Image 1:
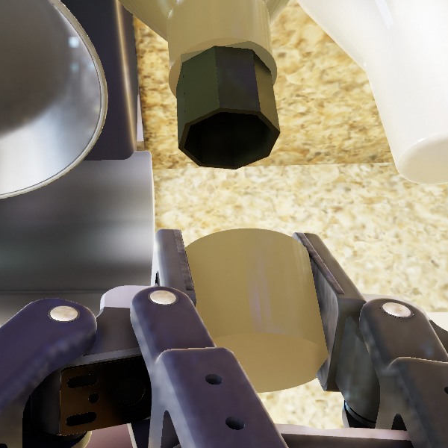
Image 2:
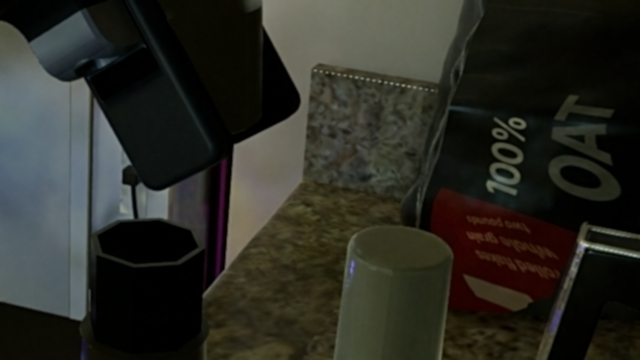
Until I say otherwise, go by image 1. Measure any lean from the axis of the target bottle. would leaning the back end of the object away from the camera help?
yes
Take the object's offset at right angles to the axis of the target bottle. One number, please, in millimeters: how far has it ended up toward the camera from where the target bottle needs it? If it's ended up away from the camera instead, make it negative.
-8 mm
